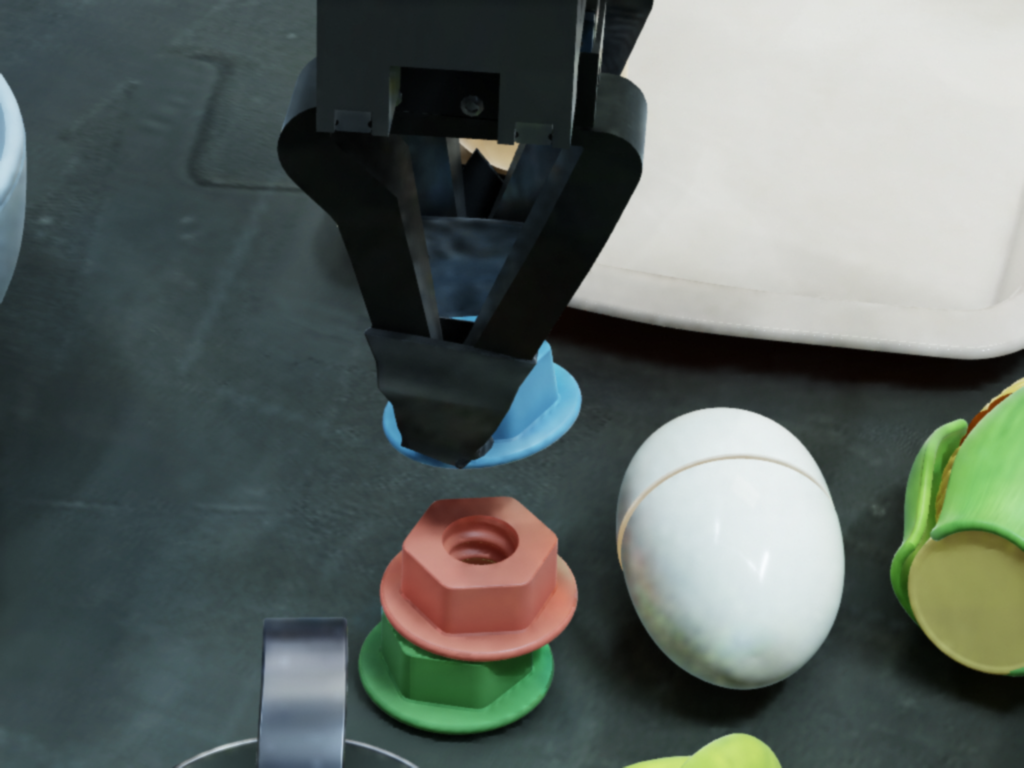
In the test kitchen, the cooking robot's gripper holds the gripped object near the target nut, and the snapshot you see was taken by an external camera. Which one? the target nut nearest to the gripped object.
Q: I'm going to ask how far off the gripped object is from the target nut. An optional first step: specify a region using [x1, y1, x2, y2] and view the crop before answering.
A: [300, 270, 650, 620]
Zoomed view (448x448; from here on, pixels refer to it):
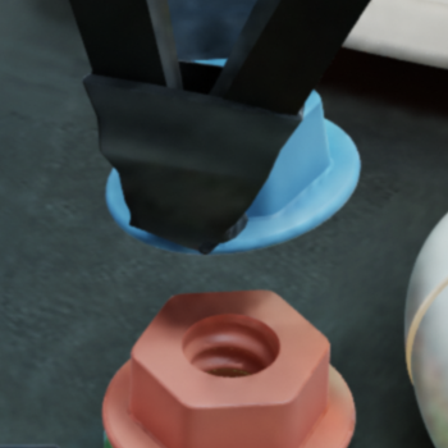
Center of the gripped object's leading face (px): [234, 186]
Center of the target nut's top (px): [230, 345]
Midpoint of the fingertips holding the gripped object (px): [201, 181]
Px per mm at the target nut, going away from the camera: 4.8
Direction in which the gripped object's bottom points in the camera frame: [0.13, 0.84, 0.53]
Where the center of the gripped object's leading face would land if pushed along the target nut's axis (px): [231, 282]
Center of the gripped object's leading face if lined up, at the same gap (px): [233, 248]
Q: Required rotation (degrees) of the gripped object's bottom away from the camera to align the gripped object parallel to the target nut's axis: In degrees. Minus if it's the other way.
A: 5
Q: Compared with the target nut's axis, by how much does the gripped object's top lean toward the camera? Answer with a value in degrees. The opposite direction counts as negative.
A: -5
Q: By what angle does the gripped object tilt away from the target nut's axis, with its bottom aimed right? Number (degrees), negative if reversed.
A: 9
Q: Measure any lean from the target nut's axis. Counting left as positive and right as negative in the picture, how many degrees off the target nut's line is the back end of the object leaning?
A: 9°
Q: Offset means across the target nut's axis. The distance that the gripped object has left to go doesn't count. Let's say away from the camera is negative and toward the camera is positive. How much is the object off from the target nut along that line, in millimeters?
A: -13.5 mm
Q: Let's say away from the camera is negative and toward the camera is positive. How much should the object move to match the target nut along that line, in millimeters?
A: +13.5 mm
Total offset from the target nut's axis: 13.5 mm
